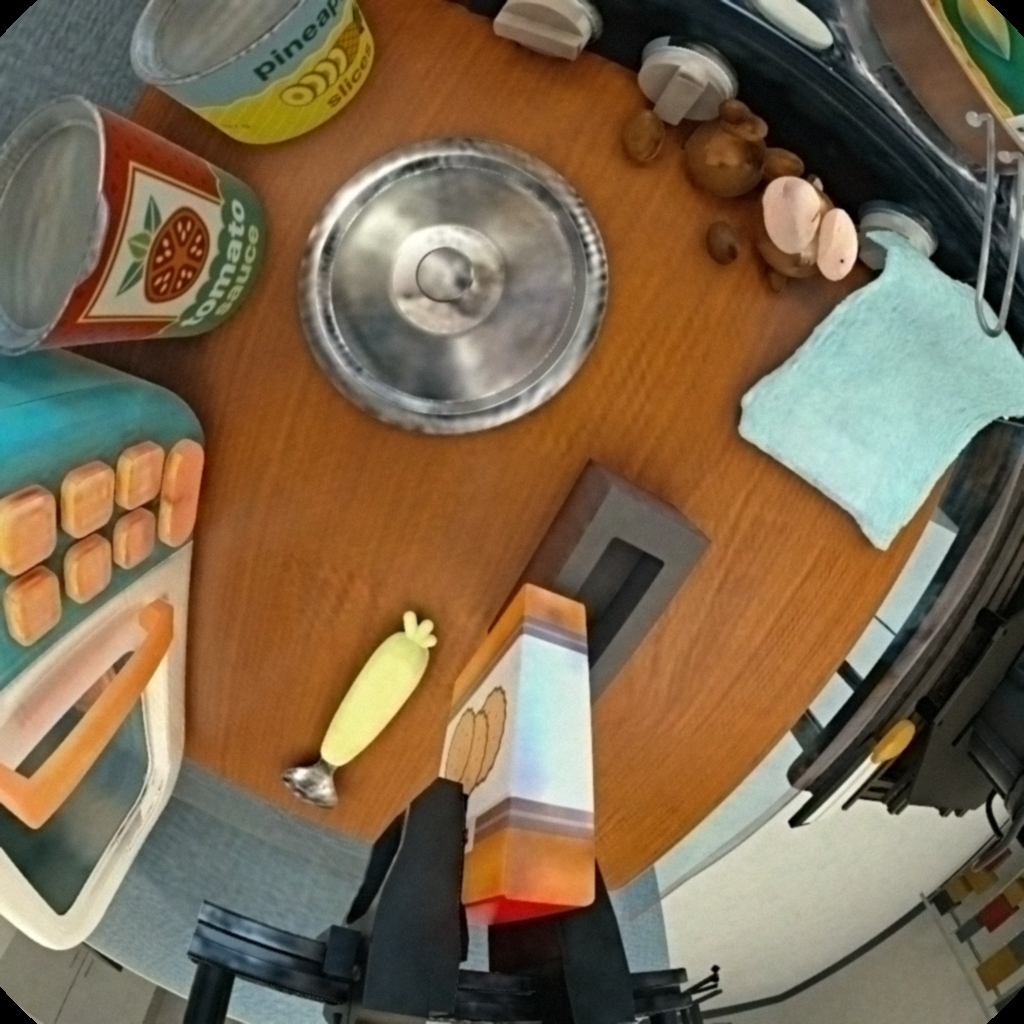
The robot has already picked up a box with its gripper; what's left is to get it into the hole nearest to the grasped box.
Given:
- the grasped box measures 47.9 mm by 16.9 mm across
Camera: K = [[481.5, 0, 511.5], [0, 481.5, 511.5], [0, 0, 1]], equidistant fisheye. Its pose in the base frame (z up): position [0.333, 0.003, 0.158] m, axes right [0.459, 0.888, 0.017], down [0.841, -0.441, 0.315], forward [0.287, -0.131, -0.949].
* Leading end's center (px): (514, 645)
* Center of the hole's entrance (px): (595, 617)
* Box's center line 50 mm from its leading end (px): (499, 819)
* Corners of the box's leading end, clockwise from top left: (525, 578), (586, 602), (505, 696), (455, 679)
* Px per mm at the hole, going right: 3.3

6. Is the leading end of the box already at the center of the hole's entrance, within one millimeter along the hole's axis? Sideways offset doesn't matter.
No
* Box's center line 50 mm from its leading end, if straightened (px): (519, 788)
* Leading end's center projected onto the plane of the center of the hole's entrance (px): (513, 622)

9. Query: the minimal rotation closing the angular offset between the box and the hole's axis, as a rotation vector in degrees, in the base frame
[-12, -12, 0]

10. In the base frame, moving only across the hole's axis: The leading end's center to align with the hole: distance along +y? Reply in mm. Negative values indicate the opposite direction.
22

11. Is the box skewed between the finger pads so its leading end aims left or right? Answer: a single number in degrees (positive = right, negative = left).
0

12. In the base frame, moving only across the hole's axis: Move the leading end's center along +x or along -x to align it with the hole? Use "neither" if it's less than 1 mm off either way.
+x

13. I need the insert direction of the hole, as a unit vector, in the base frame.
[0.00, 0.00, -1.00]

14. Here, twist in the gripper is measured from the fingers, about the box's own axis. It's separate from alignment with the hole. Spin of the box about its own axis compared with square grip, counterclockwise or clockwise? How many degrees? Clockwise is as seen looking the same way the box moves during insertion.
Counterclockwise, 3°

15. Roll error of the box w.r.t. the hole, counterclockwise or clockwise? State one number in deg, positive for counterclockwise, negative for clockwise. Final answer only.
2

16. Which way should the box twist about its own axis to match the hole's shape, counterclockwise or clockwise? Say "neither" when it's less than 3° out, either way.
neither

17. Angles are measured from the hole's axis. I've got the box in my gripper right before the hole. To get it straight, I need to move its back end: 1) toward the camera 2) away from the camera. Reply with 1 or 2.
1

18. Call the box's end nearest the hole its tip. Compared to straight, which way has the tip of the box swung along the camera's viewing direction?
Toward the camera

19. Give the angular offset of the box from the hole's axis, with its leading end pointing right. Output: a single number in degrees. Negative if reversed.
8

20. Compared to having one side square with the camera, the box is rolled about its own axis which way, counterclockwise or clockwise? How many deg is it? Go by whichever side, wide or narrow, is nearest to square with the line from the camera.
Clockwise, 23°

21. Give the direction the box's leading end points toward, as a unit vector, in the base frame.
[-0.21, 0.20, -0.96]
